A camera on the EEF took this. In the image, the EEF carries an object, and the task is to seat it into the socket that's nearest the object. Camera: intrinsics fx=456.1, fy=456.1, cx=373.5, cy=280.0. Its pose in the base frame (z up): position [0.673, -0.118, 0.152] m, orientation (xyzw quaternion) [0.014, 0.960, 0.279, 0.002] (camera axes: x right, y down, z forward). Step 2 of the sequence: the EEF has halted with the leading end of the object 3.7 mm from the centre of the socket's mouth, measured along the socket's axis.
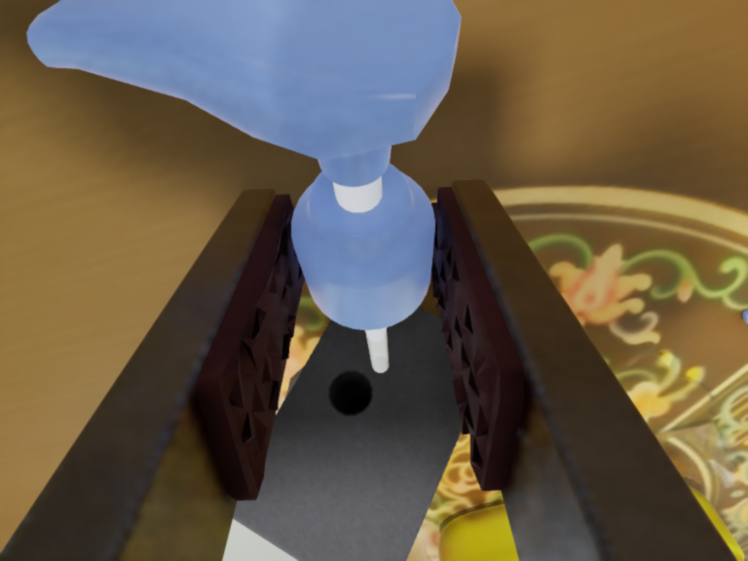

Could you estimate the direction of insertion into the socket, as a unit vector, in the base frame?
[-0.02, 0.83, -0.55]
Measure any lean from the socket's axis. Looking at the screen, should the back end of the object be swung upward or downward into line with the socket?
downward
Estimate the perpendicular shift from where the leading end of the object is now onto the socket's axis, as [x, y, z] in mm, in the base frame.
[8.7, 4.0, 5.6]
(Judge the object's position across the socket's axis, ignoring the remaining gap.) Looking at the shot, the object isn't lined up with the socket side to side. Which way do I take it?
Left
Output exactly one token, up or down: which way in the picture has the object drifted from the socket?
up
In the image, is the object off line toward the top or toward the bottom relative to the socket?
Toward the top
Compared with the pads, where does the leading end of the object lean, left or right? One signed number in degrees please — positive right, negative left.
1
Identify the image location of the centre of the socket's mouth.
(350, 392)
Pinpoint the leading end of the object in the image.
(380, 364)
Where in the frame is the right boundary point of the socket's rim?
(371, 392)
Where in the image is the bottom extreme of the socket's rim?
(350, 414)
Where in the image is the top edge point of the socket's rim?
(351, 371)
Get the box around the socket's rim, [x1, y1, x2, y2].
[329, 372, 371, 414]
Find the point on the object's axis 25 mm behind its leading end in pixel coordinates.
(376, 335)
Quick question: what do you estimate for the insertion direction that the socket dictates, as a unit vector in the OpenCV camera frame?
[0.04, 0.40, 0.91]
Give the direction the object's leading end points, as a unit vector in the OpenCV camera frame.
[0.05, 0.43, 0.90]
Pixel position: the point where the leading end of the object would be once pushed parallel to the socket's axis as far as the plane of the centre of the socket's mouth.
(380, 367)
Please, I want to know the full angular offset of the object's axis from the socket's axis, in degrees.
2
